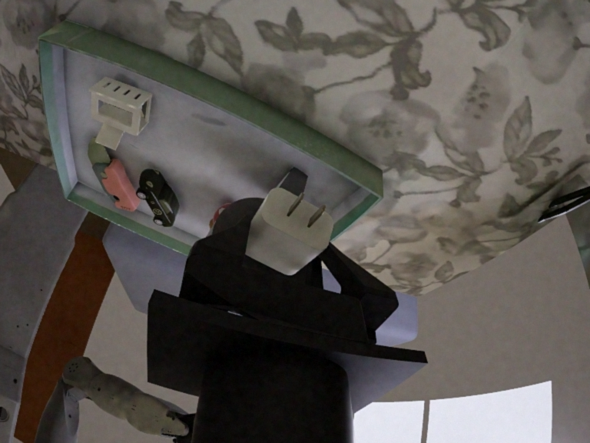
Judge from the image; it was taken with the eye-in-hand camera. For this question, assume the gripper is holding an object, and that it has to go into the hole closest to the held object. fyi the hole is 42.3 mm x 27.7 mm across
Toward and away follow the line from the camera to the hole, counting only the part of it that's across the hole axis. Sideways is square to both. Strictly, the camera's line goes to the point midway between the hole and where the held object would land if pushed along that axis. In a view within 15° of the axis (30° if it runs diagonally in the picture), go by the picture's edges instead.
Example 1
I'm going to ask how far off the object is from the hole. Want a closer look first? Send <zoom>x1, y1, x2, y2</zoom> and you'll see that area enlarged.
<zoom>200, 130, 380, 310</zoom>
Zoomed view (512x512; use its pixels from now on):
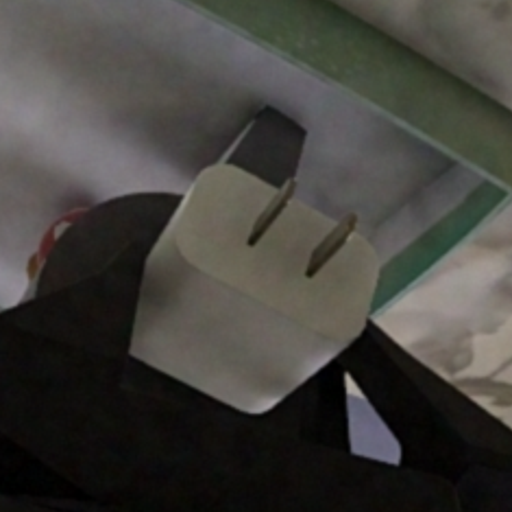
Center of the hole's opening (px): x=190, y=330
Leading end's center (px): x=205, y=337
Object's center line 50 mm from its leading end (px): x=301, y=228
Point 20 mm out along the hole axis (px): x=228, y=295
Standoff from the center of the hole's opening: 5.9 mm
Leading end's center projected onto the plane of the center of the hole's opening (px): x=195, y=346

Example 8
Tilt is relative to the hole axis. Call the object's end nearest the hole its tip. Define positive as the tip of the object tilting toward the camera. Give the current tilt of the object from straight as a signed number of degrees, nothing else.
-3

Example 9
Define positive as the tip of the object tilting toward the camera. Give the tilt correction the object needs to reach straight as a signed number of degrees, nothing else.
3

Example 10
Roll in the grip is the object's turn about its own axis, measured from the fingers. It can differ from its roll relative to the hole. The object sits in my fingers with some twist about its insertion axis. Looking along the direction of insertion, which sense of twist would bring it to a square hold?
Counterclockwise

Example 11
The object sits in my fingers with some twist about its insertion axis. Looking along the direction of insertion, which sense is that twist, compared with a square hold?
Clockwise

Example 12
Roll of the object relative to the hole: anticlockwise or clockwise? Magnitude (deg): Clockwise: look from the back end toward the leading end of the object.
Anticlockwise, 2°

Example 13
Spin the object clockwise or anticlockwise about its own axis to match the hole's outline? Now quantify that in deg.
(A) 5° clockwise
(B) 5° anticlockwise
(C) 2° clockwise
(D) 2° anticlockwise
C

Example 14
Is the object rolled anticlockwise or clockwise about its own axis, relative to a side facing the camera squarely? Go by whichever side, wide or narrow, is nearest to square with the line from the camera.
Anticlockwise

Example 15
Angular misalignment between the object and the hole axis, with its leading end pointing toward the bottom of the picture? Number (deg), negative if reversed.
4

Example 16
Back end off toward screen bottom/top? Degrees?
Toward screen top, 4°
